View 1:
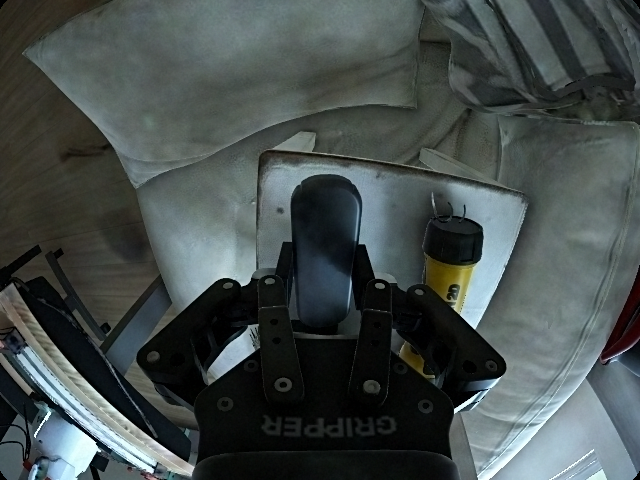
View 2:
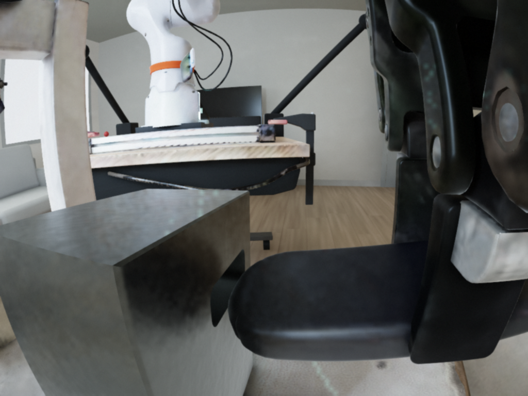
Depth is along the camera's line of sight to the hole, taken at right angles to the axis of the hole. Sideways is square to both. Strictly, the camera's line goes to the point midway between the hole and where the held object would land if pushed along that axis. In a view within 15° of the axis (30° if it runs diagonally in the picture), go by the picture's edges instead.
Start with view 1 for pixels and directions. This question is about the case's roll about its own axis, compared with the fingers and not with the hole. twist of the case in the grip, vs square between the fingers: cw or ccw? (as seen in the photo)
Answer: ccw

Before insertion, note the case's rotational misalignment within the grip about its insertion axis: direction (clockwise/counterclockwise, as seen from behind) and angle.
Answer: Counterclockwise, 7°

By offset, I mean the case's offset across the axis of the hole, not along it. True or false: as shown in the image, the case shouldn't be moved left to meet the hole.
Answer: False

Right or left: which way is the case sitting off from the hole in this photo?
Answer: right

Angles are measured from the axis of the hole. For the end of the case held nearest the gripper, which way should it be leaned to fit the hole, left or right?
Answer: left

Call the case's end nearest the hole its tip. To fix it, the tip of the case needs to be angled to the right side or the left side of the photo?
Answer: It needs to be angled to the right side.

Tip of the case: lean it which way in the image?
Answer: Right

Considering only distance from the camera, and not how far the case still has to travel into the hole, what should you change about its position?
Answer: Move it farther from the camera

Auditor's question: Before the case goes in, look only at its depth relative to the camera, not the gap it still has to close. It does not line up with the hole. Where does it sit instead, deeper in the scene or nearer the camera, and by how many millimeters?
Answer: Nearer the camera, 1 mm

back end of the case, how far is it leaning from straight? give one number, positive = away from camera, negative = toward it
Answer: -9°

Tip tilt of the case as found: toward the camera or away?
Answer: As found, the tip is tilted 9° away from the camera.

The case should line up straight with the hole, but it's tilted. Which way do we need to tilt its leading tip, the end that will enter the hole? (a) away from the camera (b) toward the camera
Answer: b

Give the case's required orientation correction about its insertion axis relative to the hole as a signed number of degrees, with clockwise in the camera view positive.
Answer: 14°
